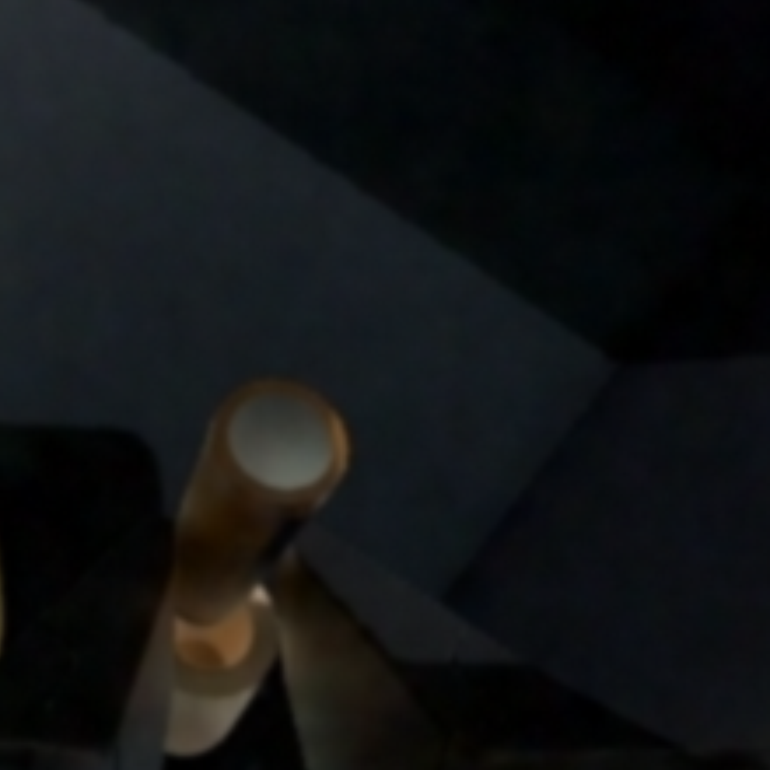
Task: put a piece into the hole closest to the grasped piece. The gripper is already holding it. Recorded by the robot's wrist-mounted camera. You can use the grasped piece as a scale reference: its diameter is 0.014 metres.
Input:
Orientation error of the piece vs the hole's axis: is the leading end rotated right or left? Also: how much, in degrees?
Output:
Left, 4 deg
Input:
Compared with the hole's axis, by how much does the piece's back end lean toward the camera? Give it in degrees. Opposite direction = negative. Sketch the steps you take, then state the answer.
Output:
If it were straight, the piece would be seen about 22° from end-on
It's seen about 19° from end-on
Its back end leans 22 - 19 = 3° toward the camera, so its leading end points away from the camera
Answer: 3
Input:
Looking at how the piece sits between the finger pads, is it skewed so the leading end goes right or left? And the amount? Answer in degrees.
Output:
Left, 6 deg
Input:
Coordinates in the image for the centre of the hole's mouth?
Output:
(210, 627)
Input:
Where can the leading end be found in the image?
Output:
(201, 584)
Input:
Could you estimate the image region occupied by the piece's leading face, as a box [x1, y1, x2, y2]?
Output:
[157, 542, 244, 628]
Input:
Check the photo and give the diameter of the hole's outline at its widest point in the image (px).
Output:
87 px
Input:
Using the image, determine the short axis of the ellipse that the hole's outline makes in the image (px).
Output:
82 px
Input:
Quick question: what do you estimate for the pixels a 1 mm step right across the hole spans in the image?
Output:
5.7
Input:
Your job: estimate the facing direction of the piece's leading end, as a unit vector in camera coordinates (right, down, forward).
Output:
[-0.14, 0.44, 0.89]
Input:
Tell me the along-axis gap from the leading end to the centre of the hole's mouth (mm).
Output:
19.4 mm
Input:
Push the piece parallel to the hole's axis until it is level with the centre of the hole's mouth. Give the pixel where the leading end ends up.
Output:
(188, 624)
